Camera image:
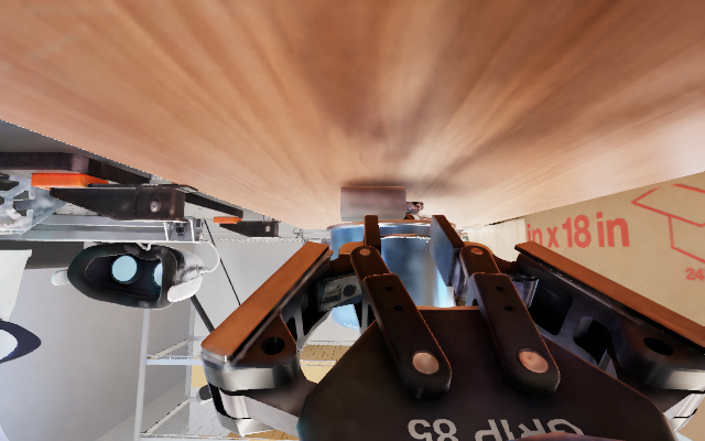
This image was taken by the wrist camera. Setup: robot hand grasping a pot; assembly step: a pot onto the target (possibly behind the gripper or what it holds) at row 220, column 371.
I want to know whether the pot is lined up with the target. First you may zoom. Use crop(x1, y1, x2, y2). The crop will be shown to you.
crop(280, 180, 480, 380)
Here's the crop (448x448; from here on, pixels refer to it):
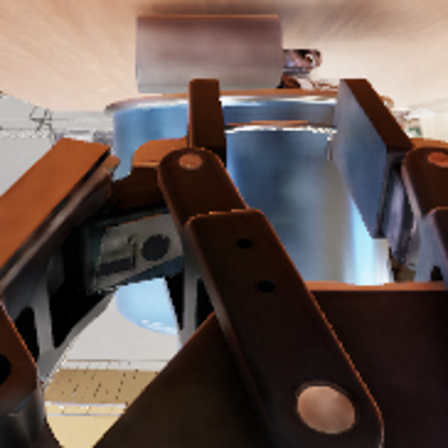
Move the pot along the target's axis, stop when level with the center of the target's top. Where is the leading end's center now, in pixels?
(244, 90)
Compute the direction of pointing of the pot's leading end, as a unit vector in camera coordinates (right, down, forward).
[-0.01, -0.99, 0.12]
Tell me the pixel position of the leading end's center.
(245, 105)
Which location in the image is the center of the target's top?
(204, 90)
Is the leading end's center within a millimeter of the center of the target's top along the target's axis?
No
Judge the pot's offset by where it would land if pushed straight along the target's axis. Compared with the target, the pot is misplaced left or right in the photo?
Right
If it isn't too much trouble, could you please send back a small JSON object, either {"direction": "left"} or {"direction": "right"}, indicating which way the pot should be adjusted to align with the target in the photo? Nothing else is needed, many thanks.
{"direction": "left"}
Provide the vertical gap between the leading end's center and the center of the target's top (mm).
5.2 mm
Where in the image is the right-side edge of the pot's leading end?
(392, 102)
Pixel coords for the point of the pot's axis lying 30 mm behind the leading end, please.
(247, 194)
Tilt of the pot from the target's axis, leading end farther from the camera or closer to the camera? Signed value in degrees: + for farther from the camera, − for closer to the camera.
0
